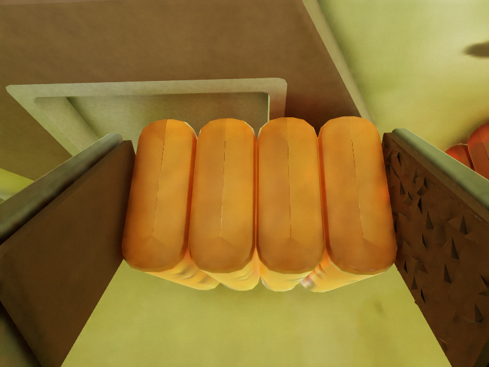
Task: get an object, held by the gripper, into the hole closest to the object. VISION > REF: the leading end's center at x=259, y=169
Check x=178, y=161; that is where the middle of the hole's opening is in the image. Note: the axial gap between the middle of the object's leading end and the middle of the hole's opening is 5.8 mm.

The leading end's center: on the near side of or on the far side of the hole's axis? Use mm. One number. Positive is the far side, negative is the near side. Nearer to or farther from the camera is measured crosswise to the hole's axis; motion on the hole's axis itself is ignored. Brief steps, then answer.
Leading end at x=259, y=169, hole at x=178, y=161
Gap along the axis ≈ 5.8 mm
Pushed straight in, it lands at x=259, y=155
Its miss has a component of 11.7 px to the near side
Scale that way ≈ 1.35 px/mm
Offset = 11.7 / 1.35 = 8.7 mm
Answer: -8.7

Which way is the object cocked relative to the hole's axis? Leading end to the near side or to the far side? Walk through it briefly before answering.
Leading end at x=259, y=169
30 mm back along its center line: x=258, y=252
If it were straight, that would be at x=259, y=251
The difference has a component of 2.2 px to the far side
At about 0.89 px/mm, that's 2.2 / 0.89 = 2.5 mm
Its back end leans asin(2.5 / 30) = 5° that way, so its leading end points to the near side
Answer: Near side

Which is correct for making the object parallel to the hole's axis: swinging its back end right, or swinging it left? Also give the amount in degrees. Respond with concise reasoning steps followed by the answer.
Leading end at x=259, y=169
30 mm back along its center line: x=258, y=252
If it were straight, that would be at x=259, y=251
The difference has a component of 0.1 px right
At about 3.06 px/mm, that's 0.1 / 3.06 = 0.0 mm
Its back end leans asin(0.0 / 30) = 0° that way
Answer: 0°

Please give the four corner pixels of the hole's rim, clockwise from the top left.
x=28, y=97, x=269, y=91, x=266, y=199, x=127, y=201

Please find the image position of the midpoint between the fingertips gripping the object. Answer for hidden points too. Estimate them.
x=254, y=179

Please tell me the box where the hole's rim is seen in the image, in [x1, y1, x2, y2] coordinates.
[28, 91, 269, 201]

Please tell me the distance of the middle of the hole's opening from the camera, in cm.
12.8 cm

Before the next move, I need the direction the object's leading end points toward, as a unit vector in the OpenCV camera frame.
[0.02, -0.93, 0.37]
